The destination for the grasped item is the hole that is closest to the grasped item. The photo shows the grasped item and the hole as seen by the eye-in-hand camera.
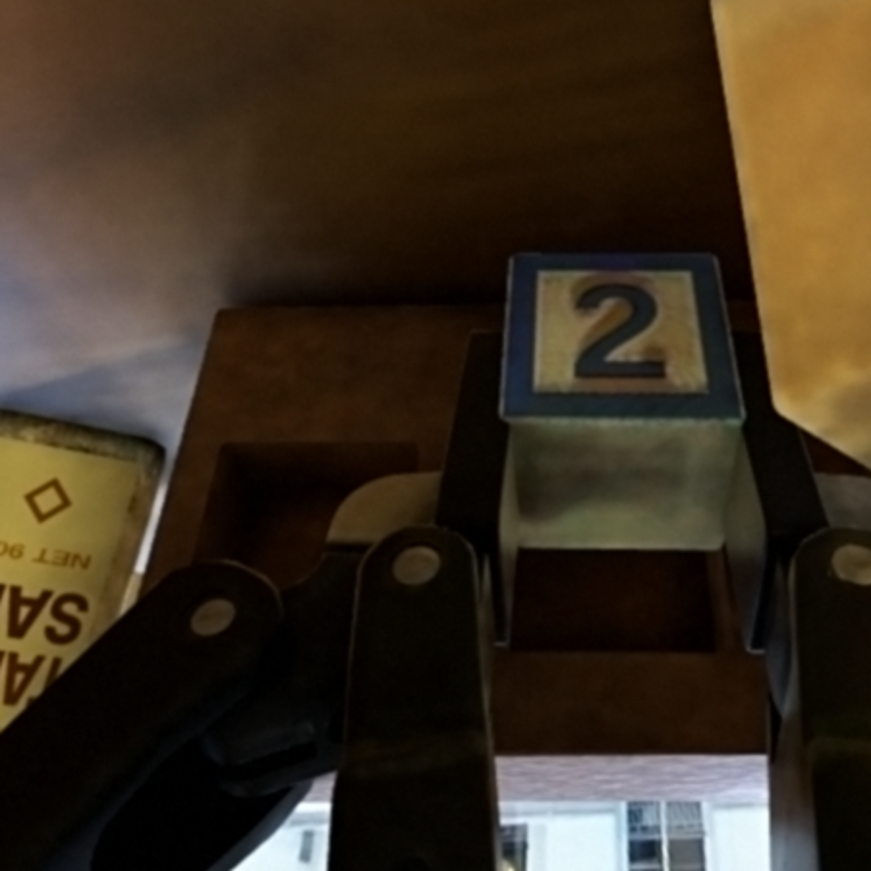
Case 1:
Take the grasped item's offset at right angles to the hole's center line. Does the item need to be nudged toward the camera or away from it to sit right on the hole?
Toward it

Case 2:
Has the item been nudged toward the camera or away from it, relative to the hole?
Away from it

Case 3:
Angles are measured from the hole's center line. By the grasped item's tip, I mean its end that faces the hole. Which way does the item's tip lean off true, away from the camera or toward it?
Toward

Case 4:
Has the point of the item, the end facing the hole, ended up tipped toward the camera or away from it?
Toward the camera

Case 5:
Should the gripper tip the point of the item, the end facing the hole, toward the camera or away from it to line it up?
Away from it
